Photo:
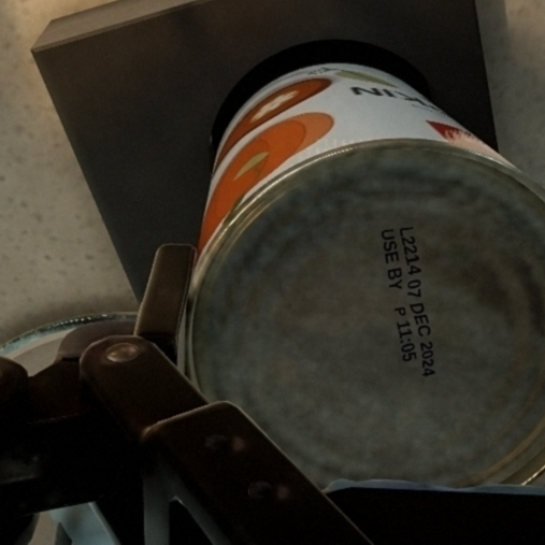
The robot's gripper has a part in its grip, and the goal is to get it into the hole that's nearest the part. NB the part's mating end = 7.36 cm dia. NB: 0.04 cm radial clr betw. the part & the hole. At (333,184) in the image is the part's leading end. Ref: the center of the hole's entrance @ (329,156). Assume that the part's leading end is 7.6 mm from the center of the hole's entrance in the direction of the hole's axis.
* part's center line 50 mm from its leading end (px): (353,236)
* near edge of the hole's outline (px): (300,43)
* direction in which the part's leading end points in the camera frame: [0.01, -0.28, 0.96]
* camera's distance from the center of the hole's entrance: 25.3 cm
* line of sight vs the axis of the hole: 26 degrees
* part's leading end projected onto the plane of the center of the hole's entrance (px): (331,173)
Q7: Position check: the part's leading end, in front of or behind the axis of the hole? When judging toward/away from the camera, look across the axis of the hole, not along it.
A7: behind
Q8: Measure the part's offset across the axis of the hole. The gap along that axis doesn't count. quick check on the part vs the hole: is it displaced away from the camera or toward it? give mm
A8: away from the camera, 5.6 mm
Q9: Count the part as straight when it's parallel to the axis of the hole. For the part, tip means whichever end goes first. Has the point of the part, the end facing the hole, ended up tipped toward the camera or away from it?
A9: Away from it
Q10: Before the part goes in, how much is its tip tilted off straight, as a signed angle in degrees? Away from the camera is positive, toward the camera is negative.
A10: +12°
